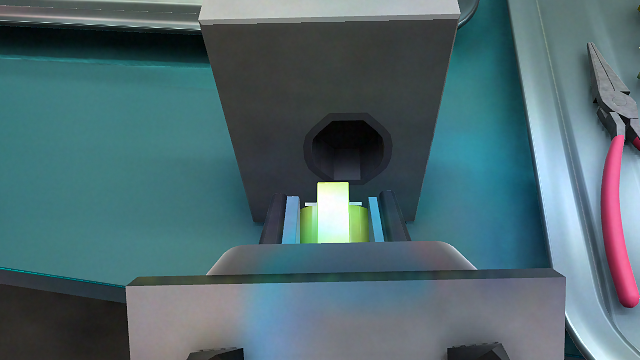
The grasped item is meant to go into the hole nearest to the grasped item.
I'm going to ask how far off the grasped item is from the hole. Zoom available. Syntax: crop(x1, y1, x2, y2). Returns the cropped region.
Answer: crop(180, 60, 420, 300)
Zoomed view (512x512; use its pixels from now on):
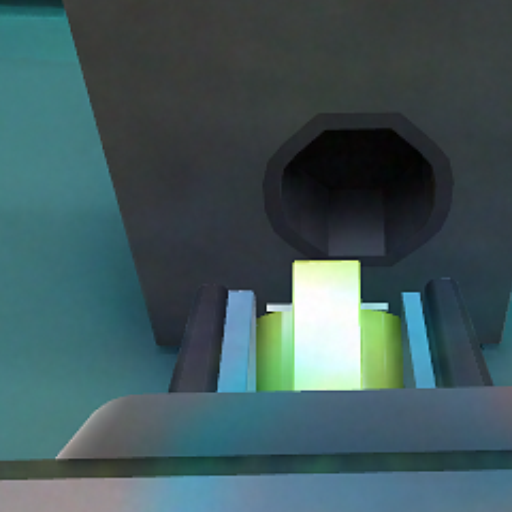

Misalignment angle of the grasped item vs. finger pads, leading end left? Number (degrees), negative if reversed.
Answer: -1

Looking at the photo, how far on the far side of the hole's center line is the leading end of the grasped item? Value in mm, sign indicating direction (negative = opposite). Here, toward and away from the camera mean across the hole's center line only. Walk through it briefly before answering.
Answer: Leading end at [327, 299], hole at [357, 197]
Gap along the axis ≈ 22.2 mm
Pushed straight in, it lands at [327, 169]
Its miss has a component of 28.2 px towards the camera
Scale that way ≈ 4.5 px/mm
Offset = 28.2 / 4.5 = 6.3 mm
Final answer: -6.3

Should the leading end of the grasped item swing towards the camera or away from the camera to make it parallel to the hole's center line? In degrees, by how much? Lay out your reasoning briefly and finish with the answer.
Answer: If it were straight, the grasped item would be seen about 56° from end-on
It's seen about 68° from end-on
Its tail end leans 68 - 56 = 12° away from the camera, so its leading end points towards the camera
Final answer: Away, 12 deg
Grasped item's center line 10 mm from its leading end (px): [328, 373]
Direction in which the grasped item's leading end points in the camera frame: [0.00, -0.91, 0.42]
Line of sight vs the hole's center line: 51 deg
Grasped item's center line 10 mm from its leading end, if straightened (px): [327, 366]
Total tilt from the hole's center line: 12 deg
